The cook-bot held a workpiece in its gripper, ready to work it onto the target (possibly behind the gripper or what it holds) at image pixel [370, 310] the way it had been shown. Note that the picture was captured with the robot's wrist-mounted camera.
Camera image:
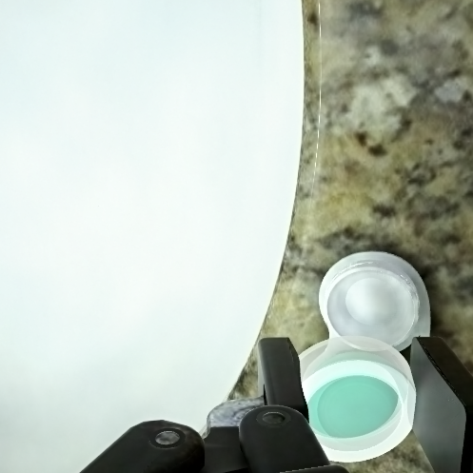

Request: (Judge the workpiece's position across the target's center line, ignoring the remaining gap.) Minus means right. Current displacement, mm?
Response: 1.8 mm
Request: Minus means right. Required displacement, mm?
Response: -1.8 mm
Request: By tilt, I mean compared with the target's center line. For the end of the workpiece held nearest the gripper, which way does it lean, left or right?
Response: right
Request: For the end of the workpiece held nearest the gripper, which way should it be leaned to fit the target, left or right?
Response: left
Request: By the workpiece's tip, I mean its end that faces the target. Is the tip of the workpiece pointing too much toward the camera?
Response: Yes
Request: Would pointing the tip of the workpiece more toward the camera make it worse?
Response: Yes
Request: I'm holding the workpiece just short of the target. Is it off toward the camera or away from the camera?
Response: It's off away from the camera.
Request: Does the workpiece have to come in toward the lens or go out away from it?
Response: in
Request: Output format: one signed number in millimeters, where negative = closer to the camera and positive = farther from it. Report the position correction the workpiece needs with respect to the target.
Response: -2.7
